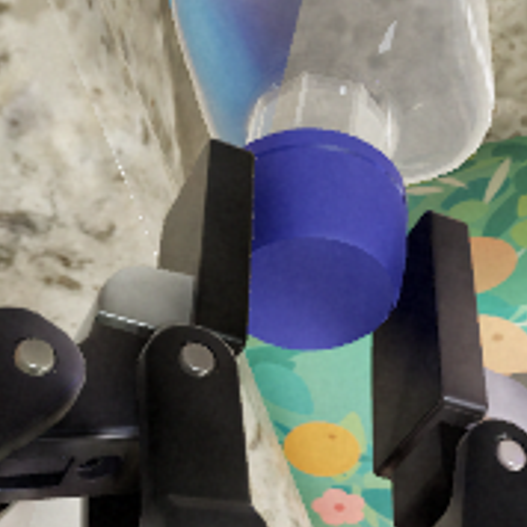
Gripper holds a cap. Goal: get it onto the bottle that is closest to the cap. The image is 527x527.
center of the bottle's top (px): (311, 187)
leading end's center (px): (308, 199)
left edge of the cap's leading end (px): (211, 190)
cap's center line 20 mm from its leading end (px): (309, 289)
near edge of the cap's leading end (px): (323, 123)
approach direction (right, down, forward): [0.09, -0.56, 0.82]
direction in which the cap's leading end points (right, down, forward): [-0.01, -0.69, 0.72]
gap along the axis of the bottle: 7.4 mm
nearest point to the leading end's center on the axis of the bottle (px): (307, 211)

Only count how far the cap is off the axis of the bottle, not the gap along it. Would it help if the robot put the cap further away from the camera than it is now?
Yes

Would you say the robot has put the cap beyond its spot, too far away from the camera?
No

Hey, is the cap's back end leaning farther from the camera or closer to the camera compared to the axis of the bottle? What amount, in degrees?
farther, 8°

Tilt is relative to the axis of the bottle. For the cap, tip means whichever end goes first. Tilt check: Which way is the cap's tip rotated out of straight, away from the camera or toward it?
The tip is rotated 8° toward the camera.

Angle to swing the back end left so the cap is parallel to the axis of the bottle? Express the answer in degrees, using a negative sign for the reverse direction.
7

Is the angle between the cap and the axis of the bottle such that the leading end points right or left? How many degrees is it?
left, 7°
